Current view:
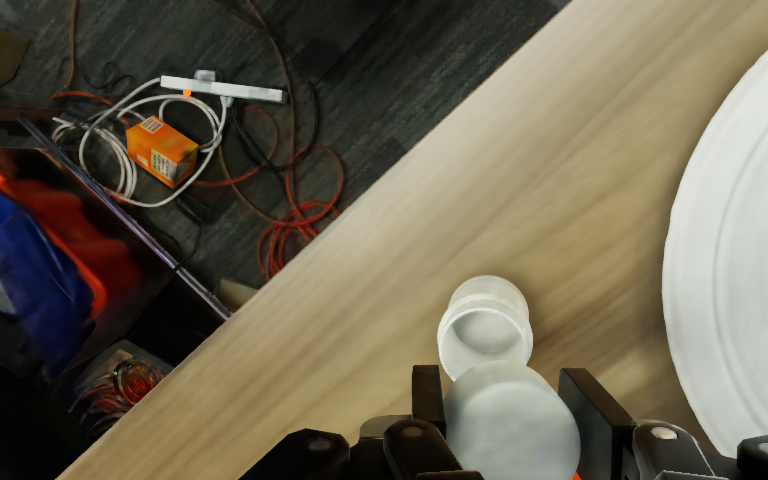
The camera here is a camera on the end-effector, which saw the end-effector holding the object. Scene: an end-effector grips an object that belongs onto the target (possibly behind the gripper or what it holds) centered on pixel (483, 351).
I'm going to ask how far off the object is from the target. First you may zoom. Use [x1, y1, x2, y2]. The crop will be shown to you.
[400, 220, 660, 480]
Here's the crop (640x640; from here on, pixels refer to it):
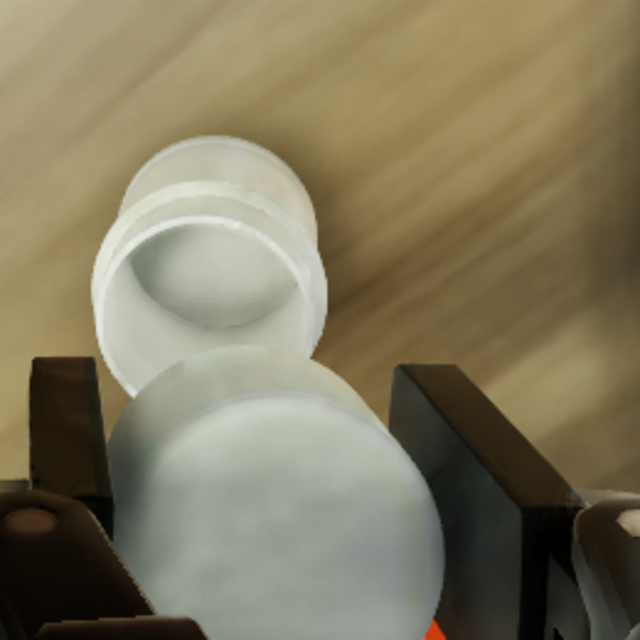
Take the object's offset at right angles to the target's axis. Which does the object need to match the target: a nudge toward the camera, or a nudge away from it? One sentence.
It needs a nudge toward the camera.
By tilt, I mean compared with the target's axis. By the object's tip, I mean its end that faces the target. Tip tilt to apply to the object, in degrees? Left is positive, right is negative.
-11°
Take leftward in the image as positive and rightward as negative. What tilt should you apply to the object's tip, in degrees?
-11°
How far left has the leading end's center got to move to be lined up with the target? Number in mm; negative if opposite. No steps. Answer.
6
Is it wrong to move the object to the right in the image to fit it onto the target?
Yes
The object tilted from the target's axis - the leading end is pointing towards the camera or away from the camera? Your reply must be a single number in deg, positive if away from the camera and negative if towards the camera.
6
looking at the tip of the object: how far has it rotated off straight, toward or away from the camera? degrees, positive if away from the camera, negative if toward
+6°
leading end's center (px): [245, 491]
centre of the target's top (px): [204, 323]
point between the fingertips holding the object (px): [238, 437]
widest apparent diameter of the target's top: 222 px
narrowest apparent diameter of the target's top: 209 px
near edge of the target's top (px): [210, 215]
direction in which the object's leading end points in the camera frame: [0.01, -0.05, 1.00]
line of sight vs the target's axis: 19°
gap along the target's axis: 37 mm
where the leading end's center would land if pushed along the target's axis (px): [247, 369]
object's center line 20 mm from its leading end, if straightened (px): [244, 581]
